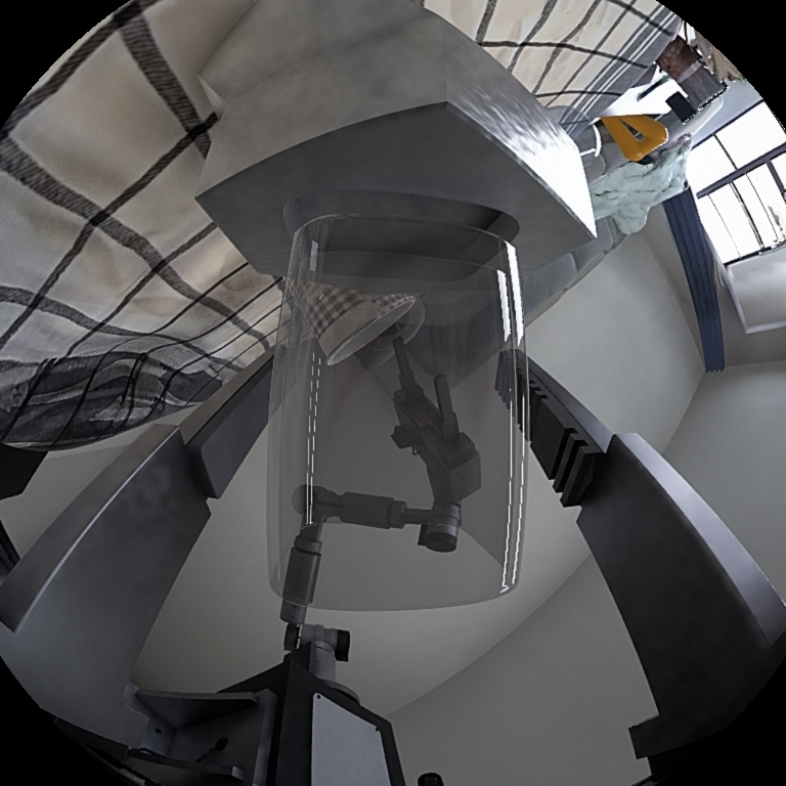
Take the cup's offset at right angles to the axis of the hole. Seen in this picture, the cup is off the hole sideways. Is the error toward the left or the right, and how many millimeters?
Toward the right, 1.4 mm
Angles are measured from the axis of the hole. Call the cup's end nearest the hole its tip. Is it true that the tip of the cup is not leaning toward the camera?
Yes
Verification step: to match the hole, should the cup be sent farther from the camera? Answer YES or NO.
YES
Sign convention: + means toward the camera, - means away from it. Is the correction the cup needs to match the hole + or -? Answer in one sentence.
The correction is -.
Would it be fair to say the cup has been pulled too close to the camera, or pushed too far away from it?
pulled
